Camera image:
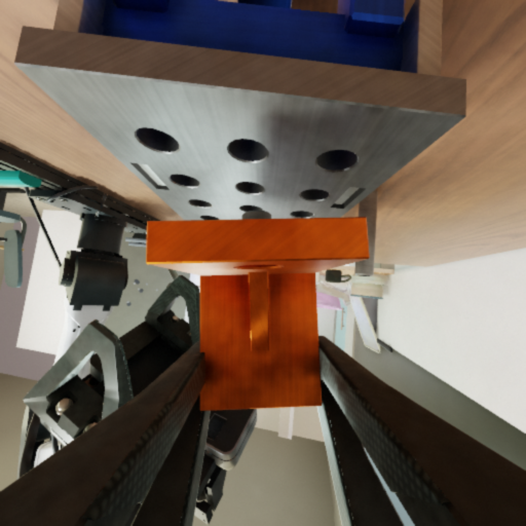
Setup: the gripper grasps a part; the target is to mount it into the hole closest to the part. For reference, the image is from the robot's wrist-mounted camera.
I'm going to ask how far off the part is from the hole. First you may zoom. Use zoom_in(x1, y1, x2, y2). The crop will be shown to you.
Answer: zoom_in(170, 110, 410, 350)
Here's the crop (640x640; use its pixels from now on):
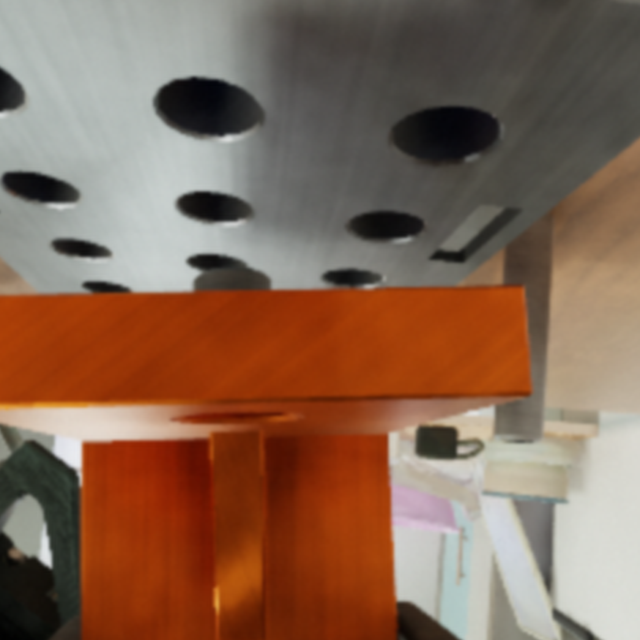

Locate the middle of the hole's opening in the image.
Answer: (214, 209)

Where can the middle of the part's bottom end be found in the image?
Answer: (232, 278)

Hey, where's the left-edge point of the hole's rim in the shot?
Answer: (176, 204)

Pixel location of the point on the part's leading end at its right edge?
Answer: (271, 278)

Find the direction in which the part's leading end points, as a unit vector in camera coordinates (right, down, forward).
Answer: [-0.03, -0.99, 0.10]

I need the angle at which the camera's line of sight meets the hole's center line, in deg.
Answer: 67

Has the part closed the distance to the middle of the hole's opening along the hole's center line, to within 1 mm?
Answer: No

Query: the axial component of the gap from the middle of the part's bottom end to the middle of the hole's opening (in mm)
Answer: 11.4

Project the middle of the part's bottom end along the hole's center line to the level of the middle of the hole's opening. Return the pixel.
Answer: (241, 192)

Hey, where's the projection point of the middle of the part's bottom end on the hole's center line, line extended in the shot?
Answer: (206, 289)

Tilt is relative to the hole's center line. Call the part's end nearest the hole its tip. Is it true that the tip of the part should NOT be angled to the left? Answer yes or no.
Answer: yes

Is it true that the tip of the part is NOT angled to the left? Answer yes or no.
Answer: no

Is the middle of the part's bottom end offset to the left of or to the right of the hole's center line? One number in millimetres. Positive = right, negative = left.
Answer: 3.2

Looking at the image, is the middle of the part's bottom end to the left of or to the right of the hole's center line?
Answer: Right

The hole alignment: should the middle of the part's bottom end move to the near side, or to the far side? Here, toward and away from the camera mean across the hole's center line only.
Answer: Far side
